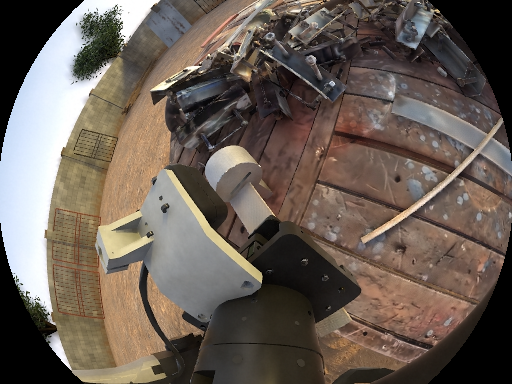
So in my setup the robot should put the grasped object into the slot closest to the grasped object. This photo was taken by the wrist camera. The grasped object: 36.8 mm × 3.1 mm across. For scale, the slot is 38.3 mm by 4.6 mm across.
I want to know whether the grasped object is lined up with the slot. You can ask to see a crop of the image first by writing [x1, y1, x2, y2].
[190, 140, 290, 240]
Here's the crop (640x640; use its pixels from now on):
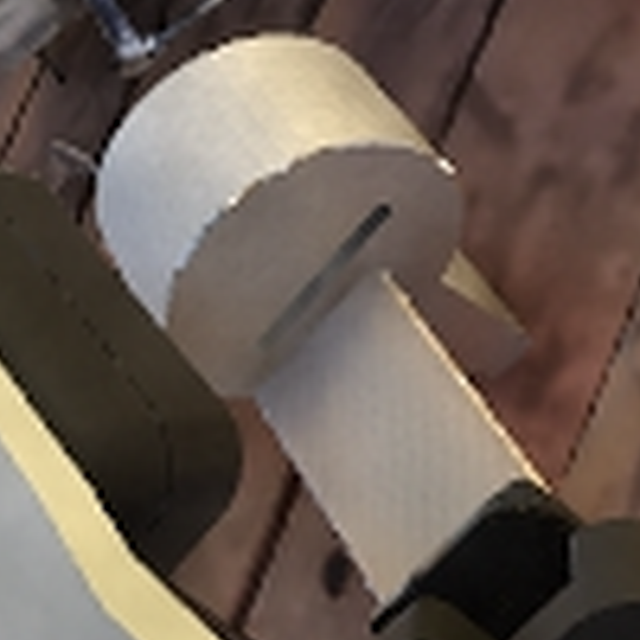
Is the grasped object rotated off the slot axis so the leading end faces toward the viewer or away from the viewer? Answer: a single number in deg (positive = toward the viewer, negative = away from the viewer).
1
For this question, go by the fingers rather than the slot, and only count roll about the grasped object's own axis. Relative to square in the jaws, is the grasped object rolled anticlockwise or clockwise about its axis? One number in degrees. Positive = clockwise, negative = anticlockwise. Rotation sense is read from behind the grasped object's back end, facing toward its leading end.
1
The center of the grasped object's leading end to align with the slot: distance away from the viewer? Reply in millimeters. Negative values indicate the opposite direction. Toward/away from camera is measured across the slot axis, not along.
-10.3
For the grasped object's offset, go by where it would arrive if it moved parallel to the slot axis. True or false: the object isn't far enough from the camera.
False
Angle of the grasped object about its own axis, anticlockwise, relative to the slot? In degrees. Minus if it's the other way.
-1
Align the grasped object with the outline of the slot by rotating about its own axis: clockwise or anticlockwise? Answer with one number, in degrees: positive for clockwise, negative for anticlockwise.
-1
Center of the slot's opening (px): (320, 280)
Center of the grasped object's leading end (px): (315, 332)
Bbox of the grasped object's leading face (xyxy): [250, 263, 383, 397]
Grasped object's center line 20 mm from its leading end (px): (366, 408)
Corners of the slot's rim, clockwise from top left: (381, 201), (395, 209), (265, 355), (249, 350)
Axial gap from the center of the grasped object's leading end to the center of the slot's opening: 1.8 mm
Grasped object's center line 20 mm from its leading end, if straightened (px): (366, 406)
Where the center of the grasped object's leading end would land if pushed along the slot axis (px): (311, 326)
